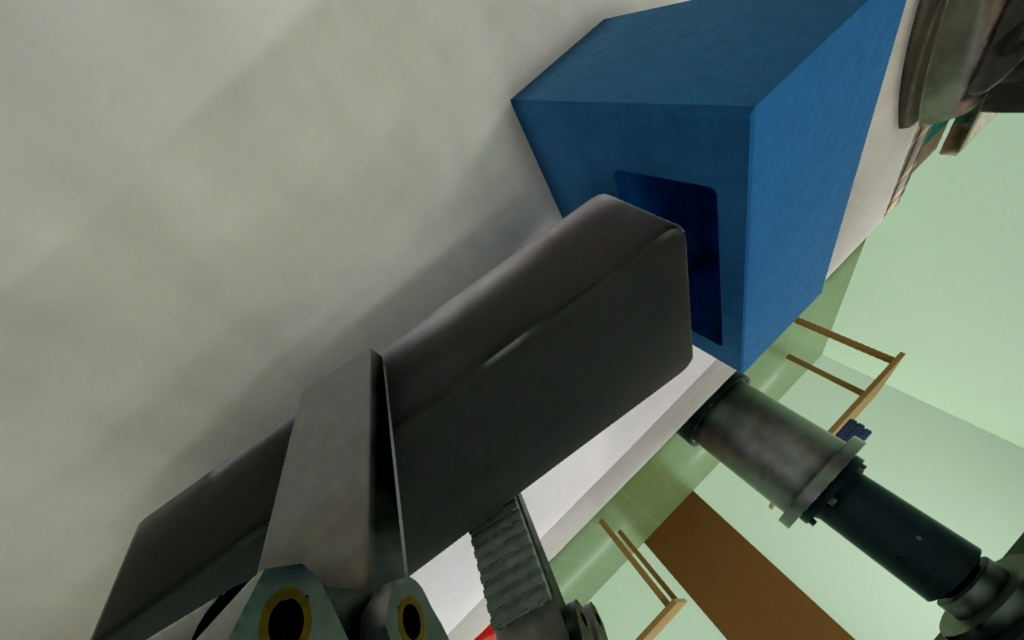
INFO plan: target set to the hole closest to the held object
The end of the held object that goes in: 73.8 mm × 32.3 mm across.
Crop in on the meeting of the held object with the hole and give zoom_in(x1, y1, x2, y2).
zoom_in(260, 120, 780, 640)
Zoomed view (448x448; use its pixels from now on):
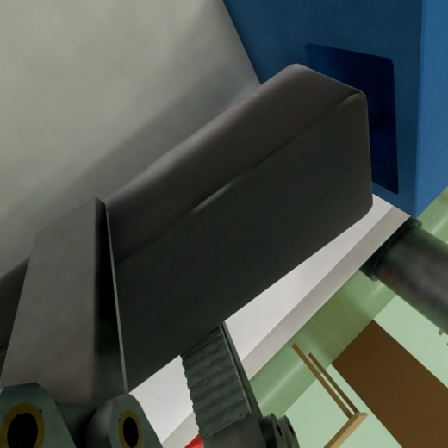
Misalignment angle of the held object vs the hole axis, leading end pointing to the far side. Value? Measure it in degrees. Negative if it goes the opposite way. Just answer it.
-1
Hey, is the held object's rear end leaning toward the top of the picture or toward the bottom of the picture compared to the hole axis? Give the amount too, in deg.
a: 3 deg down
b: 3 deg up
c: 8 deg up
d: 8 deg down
c
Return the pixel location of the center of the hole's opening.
(356, 126)
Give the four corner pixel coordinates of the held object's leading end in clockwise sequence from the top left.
(302, 60), (368, 89), (375, 206), (327, 169)
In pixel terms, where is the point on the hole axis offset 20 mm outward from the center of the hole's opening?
(322, 159)
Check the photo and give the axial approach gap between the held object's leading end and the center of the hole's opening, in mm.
8.5 mm
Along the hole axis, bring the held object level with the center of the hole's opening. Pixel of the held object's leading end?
(356, 127)
